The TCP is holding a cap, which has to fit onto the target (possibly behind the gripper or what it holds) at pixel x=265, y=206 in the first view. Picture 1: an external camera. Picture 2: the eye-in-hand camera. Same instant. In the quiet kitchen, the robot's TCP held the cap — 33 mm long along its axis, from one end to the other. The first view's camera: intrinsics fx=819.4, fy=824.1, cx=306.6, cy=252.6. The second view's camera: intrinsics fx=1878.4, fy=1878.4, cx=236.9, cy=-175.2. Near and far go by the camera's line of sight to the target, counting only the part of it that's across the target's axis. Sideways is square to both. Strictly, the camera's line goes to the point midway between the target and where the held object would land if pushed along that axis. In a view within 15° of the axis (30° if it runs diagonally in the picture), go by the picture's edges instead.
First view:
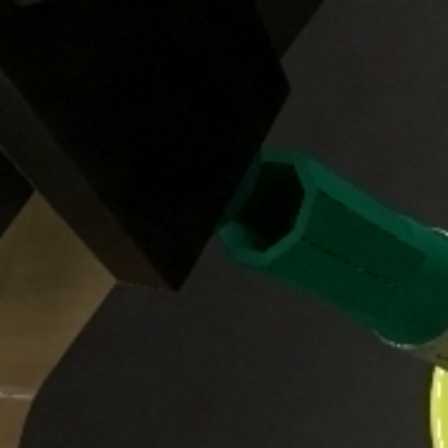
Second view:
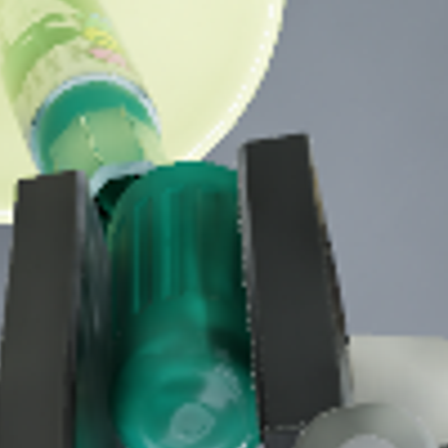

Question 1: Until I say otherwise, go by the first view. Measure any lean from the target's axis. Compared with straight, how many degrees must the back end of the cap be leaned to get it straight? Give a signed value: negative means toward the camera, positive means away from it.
+8°

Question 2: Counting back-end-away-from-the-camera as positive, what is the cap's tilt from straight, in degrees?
-8 degrees

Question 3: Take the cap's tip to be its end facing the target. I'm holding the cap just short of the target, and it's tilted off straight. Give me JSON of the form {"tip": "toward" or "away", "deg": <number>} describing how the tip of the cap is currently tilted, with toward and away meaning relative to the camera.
{"tip": "away", "deg": 8}

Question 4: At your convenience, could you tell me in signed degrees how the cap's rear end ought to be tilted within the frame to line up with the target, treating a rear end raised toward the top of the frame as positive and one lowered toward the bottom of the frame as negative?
-10°

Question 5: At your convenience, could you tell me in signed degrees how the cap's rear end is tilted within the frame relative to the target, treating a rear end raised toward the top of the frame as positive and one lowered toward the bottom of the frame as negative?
+10°

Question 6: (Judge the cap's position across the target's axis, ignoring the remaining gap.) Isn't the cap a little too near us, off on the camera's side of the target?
No
